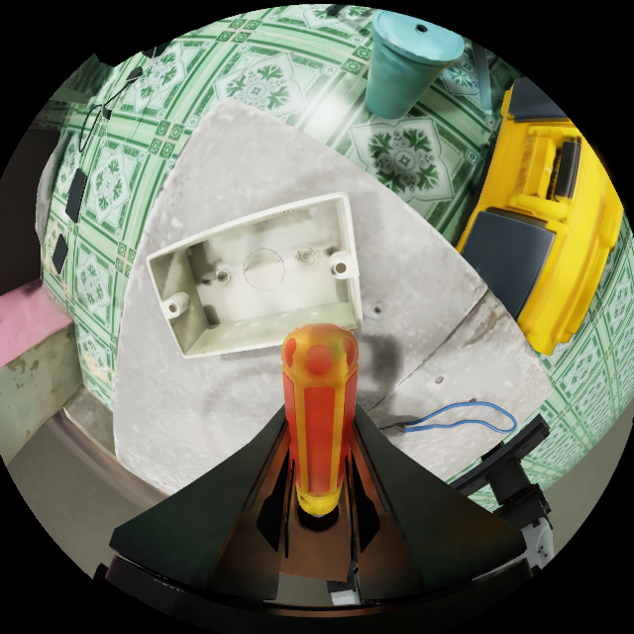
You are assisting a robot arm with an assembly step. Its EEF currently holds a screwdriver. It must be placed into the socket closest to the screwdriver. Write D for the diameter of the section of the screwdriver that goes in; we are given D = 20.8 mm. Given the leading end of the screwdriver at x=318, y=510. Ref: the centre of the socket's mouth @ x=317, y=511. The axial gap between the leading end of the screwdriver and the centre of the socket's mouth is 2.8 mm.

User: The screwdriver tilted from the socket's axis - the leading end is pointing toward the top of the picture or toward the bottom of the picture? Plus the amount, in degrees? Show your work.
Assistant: Leading end at x=318, y=510
50 mm back along its center line: x=318, y=458
If it were straight, that would be at x=317, y=506
The difference has a component of 49.8 px toward the top of the picture
At about 2.37 px/mm, that's 49.8 / 2.37 = 21.0 mm
Its rear end leans asin(21.0 / 50) = 25° that way, so its leading end points toward the bottom of the picture
Answer: Down, 25 degrees
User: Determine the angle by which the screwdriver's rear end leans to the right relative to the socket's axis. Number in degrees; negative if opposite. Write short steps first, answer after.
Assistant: Leading end at x=318, y=510
50 mm back along its center line: x=318, y=458
If it were straight, that would be at x=317, y=506
The difference has a component of 1.4 px to the right
At about 2.6 px/mm, that's 1.4 / 2.6 = 0.5 mm
Its rear end leans asin(0.5 / 50) = 1° that way, so its leading end points to the left
Answer: +1
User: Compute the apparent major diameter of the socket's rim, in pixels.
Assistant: 47 px
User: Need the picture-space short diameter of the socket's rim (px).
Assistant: 43 px
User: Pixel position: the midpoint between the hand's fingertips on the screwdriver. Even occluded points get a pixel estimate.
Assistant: x=319, y=415
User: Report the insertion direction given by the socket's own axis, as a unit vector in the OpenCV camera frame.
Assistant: [0.02, 0.75, 0.67]
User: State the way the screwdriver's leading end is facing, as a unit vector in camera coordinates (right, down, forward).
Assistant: [0.00, 0.96, 0.29]
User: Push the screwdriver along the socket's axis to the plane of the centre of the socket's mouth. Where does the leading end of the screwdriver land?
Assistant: x=318, y=510
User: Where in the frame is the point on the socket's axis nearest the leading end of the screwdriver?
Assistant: x=317, y=511
